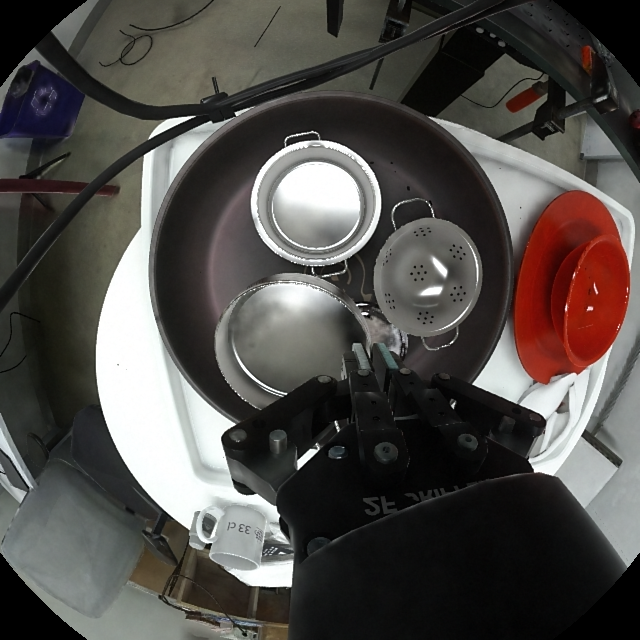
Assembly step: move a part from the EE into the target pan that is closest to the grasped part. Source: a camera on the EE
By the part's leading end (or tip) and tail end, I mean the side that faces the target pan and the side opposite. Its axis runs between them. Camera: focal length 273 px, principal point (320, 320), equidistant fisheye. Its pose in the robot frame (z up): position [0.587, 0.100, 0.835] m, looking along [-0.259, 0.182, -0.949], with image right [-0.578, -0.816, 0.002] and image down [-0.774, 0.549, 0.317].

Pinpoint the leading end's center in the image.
(295, 343)
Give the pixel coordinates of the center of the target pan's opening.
(338, 292)
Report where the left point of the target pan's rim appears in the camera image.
(155, 292)
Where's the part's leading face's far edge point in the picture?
(297, 398)
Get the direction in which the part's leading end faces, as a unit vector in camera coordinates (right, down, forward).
[0.07, -0.40, 0.91]
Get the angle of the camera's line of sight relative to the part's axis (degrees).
30
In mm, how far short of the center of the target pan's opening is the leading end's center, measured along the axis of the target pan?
Hard to tell when looking along the axis: probably 25 to 46 mm. A look from the side would settle it.
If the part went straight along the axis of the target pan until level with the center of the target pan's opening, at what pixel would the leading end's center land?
(298, 329)
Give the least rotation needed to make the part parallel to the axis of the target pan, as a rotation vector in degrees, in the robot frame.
[6, 2, 0]
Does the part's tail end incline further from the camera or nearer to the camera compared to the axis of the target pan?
Further
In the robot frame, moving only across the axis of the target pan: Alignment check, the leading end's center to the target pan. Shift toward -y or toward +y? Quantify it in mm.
41 mm -y
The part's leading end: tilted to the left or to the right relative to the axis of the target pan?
Right
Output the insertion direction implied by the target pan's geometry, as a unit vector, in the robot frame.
[0.00, 0.00, -1.00]
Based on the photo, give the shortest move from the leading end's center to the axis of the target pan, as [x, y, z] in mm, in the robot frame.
[5.6, -40.7, 0.0]
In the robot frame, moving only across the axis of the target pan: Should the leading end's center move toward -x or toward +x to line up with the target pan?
+x
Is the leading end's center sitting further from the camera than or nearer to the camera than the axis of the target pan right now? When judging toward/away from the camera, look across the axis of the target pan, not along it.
Further
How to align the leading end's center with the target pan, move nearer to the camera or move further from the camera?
Nearer
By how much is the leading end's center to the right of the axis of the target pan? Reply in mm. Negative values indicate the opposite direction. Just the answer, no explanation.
-29
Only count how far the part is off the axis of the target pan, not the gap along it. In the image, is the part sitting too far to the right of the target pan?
No
